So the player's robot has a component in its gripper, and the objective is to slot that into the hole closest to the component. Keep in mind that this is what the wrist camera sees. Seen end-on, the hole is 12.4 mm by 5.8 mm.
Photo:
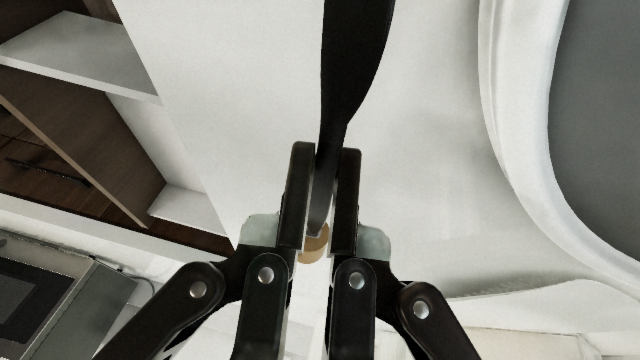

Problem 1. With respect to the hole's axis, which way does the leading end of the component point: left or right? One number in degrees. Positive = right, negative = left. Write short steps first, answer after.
Leading end at (313,231)
50 mm back along its center line: (319,191)
If it were straight, that would be at (321,191)
The difference has a component of 1.8 px left
At about 2.06 px/mm, that's 1.8 / 2.06 = 0.9 mm
Its rear end leans asin(0.9 / 50) = 1° that way, so its leading end points right
Answer: 1
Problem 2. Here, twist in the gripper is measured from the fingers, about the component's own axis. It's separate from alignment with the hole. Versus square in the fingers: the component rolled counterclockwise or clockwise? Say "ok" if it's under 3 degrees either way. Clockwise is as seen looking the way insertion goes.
clockwise
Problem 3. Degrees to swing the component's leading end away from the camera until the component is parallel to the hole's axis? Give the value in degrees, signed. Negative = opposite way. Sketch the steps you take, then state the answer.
If it were straight, the component would be seen about 23° from end-on
It's seen about 22° from end-on
Its rear end leans 23 - 22 = 1° towards the camera, so its leading end points away from the camera
Answer: -1
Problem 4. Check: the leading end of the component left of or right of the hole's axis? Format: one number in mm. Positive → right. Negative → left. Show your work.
Leading end at (313,231), hole at (309,231)
Gap along the axis ≈ 1.6 mm
Pushed straight in, it lands at (313,232)
Its miss has a component of 4.4 px right
Scale that way ≈ 1.54 px/mm
Offset = 4.4 / 1.54 = 2.9 mm
Answer: 2.9
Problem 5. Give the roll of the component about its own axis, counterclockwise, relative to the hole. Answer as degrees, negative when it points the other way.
-1
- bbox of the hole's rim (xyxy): [299, 225, 319, 236]
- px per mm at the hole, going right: 1.5
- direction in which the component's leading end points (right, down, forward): [-0.08, 0.55, 0.83]
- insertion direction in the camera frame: [-0.10, 0.56, 0.83]
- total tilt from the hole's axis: 1 degree
